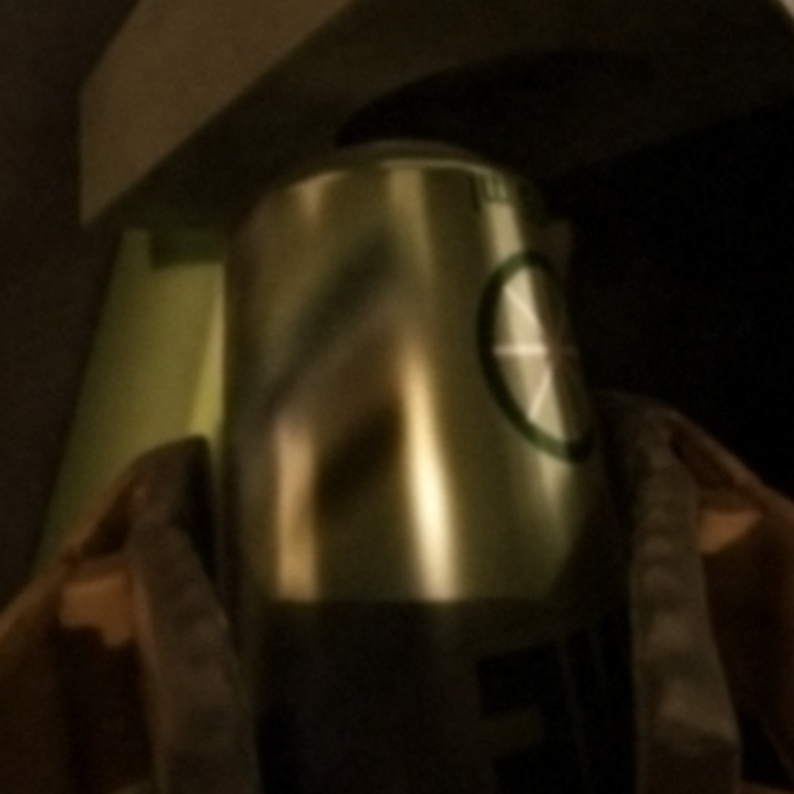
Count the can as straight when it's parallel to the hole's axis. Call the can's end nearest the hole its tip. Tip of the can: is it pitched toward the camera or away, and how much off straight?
Away, 9°

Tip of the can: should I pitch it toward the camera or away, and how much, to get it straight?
Toward, 9°

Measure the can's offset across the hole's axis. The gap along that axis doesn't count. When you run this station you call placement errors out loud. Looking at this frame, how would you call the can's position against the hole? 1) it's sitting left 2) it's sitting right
1

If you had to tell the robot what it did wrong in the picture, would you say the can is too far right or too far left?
I'd say it's too far left.

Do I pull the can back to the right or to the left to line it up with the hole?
right
